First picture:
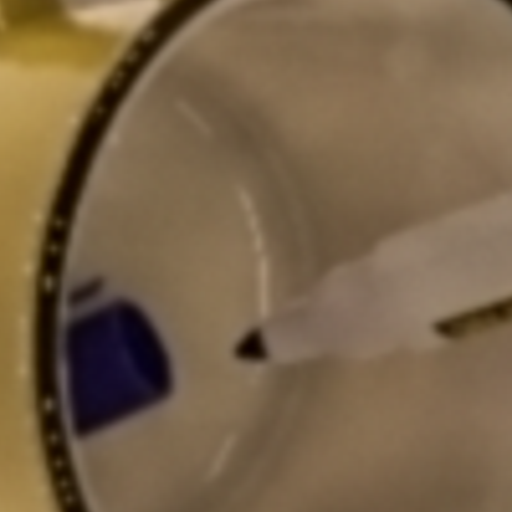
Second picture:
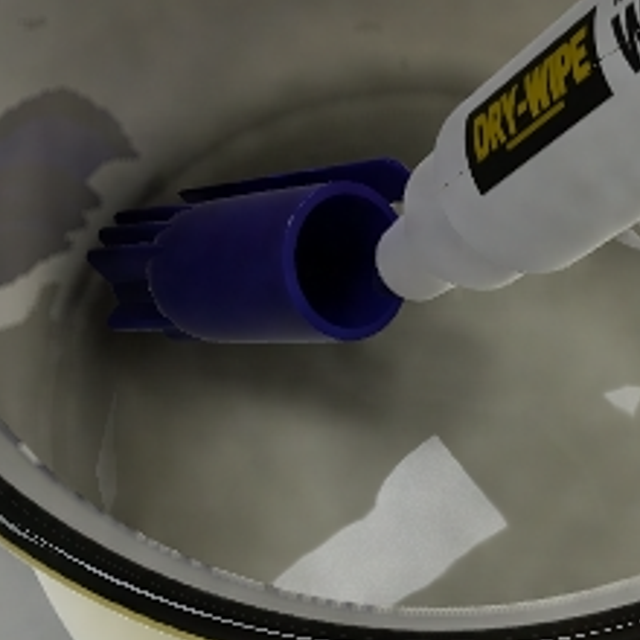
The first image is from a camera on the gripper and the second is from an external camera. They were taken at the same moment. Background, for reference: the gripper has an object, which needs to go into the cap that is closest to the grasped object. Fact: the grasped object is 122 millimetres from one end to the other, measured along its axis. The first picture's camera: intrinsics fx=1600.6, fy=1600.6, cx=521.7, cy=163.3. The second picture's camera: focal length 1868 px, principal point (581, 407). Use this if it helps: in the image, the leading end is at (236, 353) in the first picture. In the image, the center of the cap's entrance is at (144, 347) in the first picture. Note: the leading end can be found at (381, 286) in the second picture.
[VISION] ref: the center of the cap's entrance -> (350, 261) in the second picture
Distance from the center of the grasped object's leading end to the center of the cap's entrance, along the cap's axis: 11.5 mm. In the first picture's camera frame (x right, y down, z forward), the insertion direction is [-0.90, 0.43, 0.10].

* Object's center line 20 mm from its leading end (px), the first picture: (352, 312)
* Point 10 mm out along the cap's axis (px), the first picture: (208, 317)
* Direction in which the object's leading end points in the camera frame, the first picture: [-0.84, 0.32, 0.43]
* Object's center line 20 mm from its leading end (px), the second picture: (474, 216)
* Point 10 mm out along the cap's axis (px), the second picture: (415, 255)
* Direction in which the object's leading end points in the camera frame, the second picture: [-0.48, 0.24, 0.85]
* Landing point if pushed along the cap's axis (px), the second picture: (306, 291)
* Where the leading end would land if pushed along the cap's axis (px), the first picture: (162, 387)
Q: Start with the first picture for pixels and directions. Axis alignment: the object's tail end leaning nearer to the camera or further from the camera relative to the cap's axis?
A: Nearer
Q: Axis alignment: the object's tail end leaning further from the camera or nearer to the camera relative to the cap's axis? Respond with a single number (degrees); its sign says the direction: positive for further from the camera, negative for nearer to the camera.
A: -19.8
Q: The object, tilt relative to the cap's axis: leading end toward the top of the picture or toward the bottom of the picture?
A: Up
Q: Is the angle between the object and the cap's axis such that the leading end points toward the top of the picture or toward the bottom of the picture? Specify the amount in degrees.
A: Up, 4.6 degrees
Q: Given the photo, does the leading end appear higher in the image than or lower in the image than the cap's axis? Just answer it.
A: Lower
